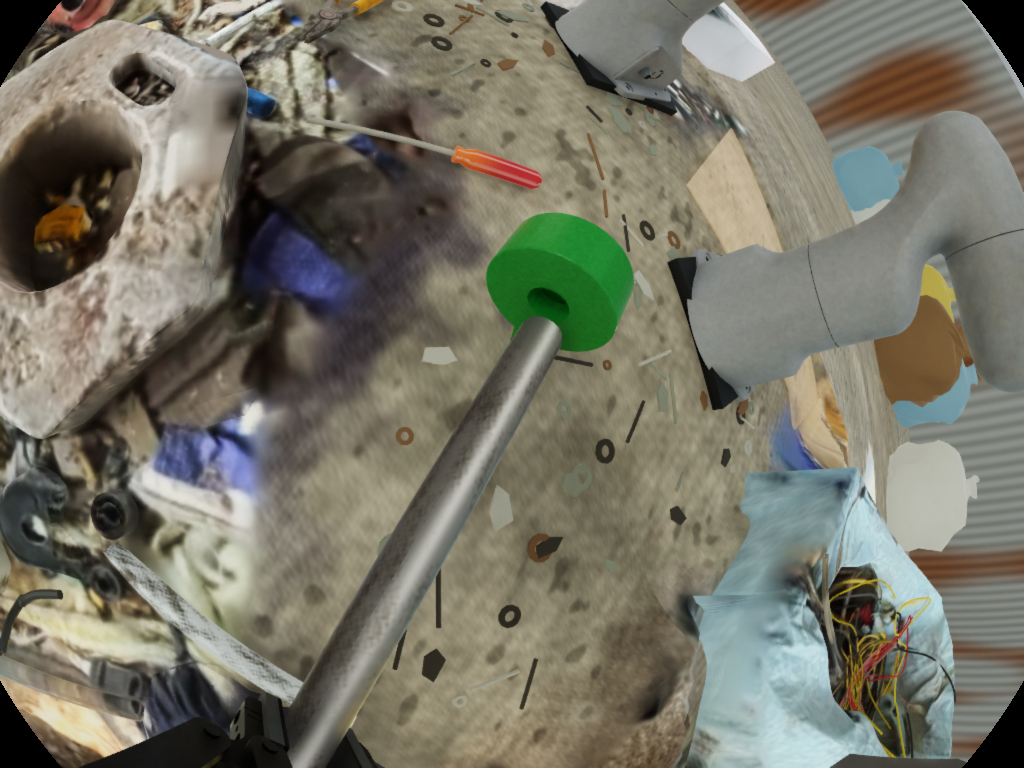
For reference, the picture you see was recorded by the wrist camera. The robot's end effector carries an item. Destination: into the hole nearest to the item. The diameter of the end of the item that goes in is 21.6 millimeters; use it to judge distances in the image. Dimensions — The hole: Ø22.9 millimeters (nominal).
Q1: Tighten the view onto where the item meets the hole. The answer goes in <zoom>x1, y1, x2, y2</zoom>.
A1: <zoom>390, 210, 660, 480</zoom>
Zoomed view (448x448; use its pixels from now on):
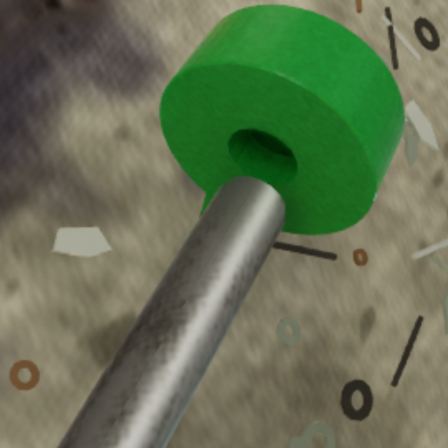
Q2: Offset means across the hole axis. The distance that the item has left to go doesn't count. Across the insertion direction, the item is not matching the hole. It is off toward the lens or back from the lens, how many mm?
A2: Back from the lens, 2.8 mm.
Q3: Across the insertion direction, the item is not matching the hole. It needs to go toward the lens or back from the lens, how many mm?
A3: Toward the lens, 2.8 mm.
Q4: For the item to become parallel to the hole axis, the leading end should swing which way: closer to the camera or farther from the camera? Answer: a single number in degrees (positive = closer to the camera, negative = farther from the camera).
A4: 6
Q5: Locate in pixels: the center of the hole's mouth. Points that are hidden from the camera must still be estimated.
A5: [262, 157]
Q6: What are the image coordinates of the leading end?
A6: [254, 201]
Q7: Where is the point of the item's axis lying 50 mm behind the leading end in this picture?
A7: [177, 333]
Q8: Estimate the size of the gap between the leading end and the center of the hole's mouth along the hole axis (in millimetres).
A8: 13.6 mm
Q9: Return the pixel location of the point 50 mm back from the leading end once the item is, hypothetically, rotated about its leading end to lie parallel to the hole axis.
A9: [173, 340]
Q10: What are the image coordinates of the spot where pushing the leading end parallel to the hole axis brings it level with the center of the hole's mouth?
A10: [272, 169]
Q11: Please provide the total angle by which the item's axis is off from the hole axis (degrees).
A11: 6°
